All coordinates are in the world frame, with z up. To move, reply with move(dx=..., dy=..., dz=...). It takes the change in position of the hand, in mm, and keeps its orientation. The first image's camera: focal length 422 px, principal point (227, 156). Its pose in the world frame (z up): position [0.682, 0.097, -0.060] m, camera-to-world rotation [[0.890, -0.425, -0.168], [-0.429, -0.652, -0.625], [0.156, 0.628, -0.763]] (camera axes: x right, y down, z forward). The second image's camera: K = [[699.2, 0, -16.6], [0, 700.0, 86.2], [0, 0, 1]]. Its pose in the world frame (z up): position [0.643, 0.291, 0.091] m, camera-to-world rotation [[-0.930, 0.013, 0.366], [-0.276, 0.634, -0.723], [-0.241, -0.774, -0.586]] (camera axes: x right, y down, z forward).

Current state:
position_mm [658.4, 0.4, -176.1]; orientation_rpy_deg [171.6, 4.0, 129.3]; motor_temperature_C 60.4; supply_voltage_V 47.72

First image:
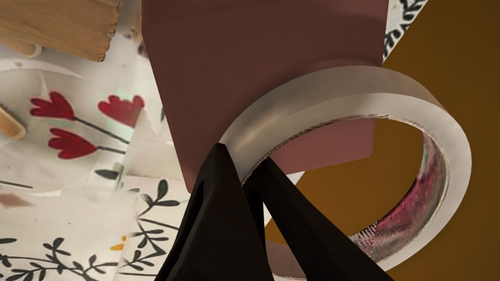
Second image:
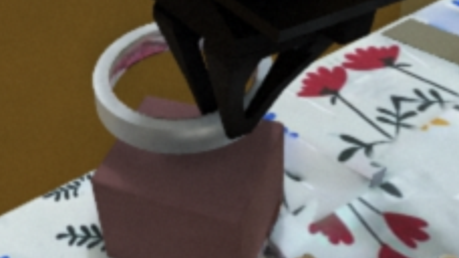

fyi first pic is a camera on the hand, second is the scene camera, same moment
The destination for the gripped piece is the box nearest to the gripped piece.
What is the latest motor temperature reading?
60.4 C
